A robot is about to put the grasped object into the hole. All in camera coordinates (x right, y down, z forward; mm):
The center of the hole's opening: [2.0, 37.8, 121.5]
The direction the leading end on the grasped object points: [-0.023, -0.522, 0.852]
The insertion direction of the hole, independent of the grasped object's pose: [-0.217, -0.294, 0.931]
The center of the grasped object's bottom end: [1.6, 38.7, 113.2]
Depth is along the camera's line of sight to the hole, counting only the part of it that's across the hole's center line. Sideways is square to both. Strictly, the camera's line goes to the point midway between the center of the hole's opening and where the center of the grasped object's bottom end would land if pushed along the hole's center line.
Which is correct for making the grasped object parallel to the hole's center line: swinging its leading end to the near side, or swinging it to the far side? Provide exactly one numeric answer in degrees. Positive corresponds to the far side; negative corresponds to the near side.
10
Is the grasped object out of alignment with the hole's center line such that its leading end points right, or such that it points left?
right
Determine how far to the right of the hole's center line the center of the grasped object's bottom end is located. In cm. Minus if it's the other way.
-0.15
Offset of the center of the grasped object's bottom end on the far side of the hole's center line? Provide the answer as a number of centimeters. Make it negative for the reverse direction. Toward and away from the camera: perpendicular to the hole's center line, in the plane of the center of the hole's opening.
-0.22
